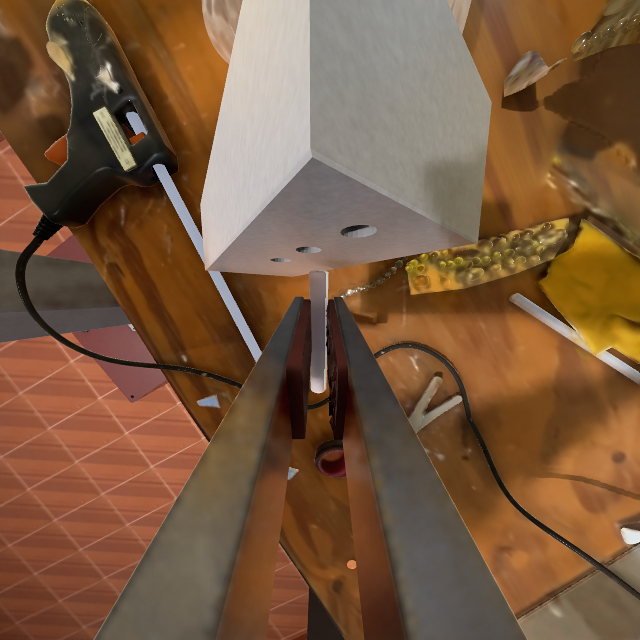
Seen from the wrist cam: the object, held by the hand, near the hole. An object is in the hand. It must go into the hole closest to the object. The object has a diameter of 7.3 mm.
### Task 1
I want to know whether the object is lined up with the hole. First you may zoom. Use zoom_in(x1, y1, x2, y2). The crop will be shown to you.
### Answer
zoom_in(250, 210, 410, 370)
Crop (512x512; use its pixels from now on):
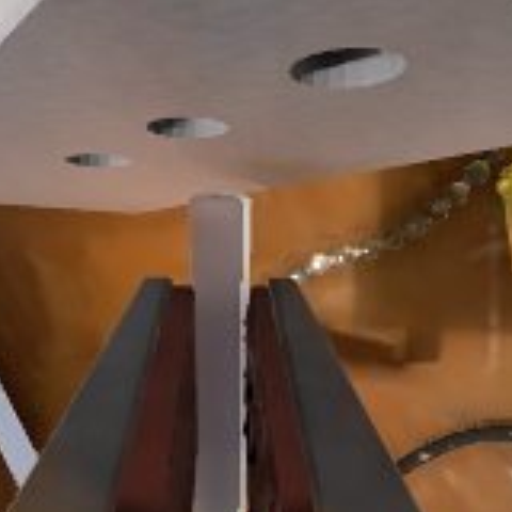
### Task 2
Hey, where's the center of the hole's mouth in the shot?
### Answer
x=187, y=128
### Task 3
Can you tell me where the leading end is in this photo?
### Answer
x=219, y=195
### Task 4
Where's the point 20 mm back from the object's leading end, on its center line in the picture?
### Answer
x=219, y=356
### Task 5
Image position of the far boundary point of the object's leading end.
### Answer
x=219, y=193
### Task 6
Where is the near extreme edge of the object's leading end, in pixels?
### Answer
x=220, y=198
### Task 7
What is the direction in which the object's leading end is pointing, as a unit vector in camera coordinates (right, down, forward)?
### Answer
[0.00, -0.95, -0.32]
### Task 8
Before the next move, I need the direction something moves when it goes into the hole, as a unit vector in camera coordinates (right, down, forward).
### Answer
[0.00, -0.99, -0.12]
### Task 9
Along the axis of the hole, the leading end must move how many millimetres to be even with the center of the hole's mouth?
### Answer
7 mm
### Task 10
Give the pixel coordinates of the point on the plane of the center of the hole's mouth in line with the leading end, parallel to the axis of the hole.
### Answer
x=219, y=135
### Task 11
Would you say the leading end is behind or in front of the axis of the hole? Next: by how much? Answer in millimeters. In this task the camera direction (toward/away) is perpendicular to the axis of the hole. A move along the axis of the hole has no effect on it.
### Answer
3 mm behind
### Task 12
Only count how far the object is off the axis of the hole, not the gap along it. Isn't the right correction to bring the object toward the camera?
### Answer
Yes
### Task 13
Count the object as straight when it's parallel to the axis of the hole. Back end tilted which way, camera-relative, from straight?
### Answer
Away from the camera.
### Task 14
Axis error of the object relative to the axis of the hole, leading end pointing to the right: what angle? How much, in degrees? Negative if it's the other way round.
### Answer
0
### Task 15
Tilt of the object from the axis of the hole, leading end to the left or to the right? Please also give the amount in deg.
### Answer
0 degrees
